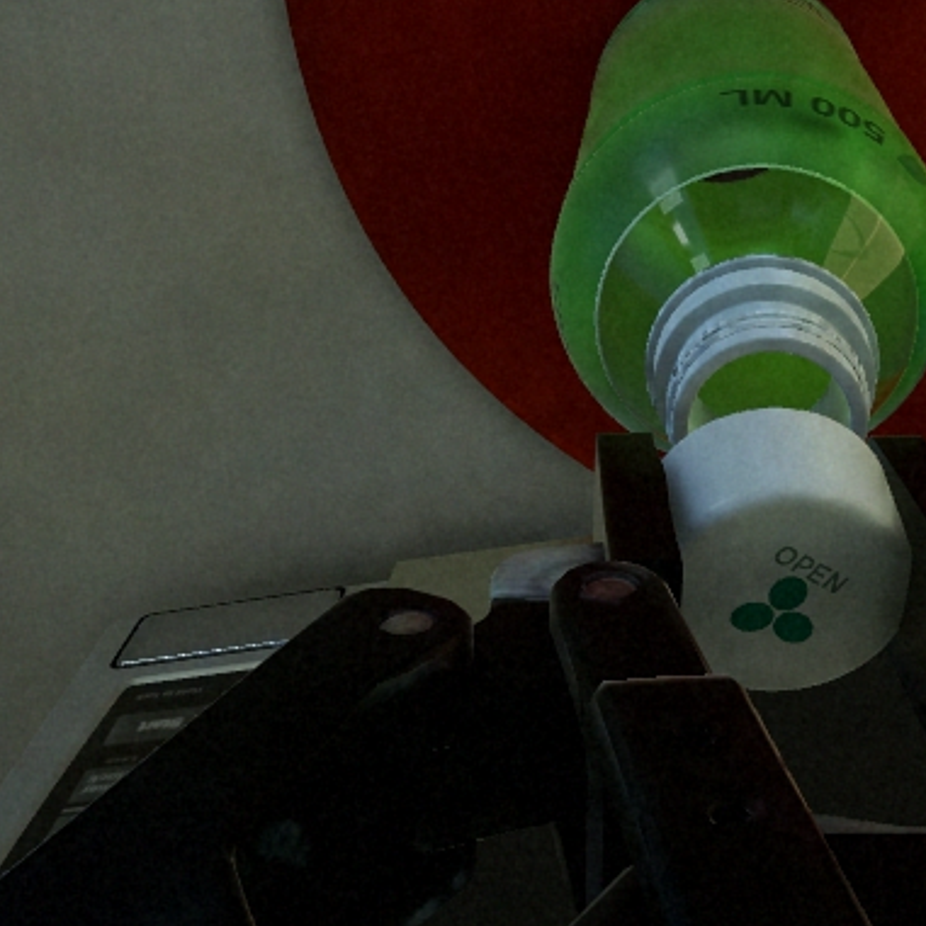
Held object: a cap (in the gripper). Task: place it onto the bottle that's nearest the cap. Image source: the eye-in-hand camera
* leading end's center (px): (763, 506)
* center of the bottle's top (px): (769, 427)
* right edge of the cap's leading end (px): (886, 487)
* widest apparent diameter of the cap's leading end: 247 px
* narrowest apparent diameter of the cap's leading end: 195 px
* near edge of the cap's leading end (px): (751, 404)
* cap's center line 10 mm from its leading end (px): (774, 557)
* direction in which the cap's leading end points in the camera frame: [-0.01, -0.53, 0.85]
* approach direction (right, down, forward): [0.08, -0.41, 0.91]
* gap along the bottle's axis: 10.9 mm
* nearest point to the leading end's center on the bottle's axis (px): (774, 465)
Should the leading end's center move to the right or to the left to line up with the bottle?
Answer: right
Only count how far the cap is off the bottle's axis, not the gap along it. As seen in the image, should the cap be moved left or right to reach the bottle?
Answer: Right
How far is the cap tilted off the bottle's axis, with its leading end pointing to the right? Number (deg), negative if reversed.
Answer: -4
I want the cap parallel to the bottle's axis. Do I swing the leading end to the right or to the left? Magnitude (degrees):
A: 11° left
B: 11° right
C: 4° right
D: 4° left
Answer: C
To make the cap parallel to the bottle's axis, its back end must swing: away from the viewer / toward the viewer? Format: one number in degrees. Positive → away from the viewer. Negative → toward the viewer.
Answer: -9
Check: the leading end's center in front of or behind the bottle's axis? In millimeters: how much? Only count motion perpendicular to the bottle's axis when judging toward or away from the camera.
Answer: 5.4 mm behind
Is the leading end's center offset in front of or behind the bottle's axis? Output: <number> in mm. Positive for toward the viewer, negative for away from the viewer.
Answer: -5.4
